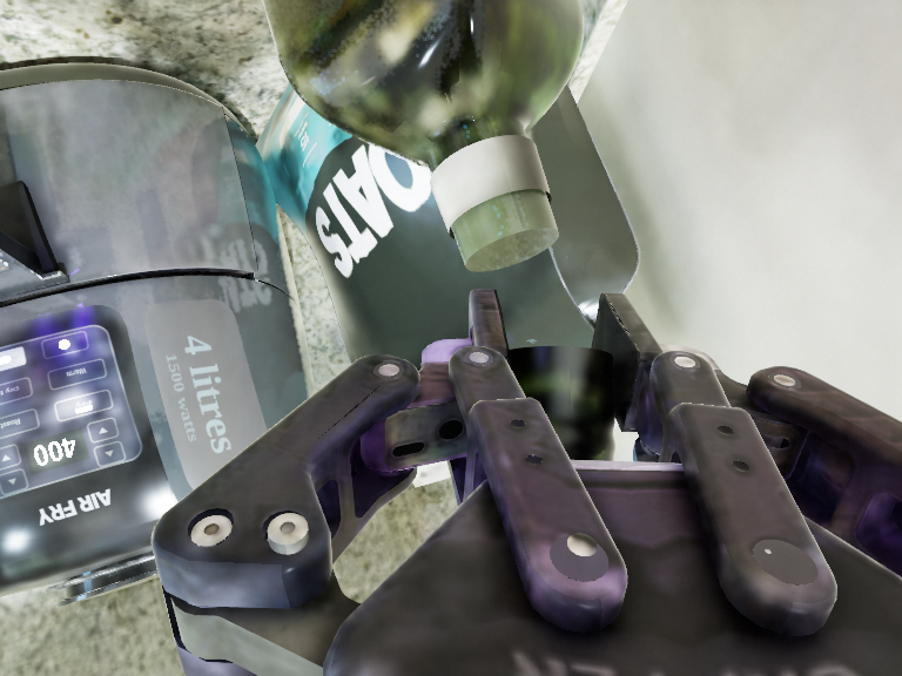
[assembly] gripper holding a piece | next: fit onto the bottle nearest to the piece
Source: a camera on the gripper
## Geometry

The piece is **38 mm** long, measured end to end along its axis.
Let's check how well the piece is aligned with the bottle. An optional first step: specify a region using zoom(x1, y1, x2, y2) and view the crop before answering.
zoom(400, 180, 710, 490)
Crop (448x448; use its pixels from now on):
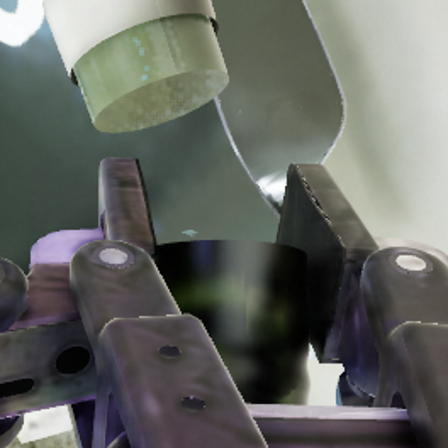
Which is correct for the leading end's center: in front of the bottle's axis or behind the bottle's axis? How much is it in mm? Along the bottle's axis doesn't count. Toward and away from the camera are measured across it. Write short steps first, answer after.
Leading end at (218, 257), bottle at (161, 103)
Gap along the axis ≈ 32.4 mm
Pushed straight on, it lands at (160, 93)
Its miss has a component of 8.6 px toward the viewer
Scale that way ≈ 1.59 px/mm
Offset = 8.6 / 1.59 = 5.4 mm
Answer: in front, 5.4 mm
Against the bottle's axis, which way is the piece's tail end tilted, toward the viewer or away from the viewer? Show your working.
If it were straight, the piece would be seen about 83° from end-on
It's seen about 79° from end-on
Its tail end leans 83 - 79 = 4° toward the viewer, so its leading end points away from the viewer
Answer: toward
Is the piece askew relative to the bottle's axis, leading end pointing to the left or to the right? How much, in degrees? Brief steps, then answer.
Leading end at (218, 257)
10 mm back along its center line: (219, 313)
If it were straight, that would be at (237, 310)
The difference has a component of 18.0 px to the left
At about 5.73 px/mm, that's 18.0 / 5.73 = 3.1 mm
Its tail end leans asin(3.1 / 10) = 18° that way, so its leading end points to the right
Answer: right, 18 deg
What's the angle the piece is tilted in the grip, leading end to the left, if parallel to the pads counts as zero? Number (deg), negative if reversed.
0
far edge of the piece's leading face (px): (221, 272)
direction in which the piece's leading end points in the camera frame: [0.03, -0.98, 0.22]
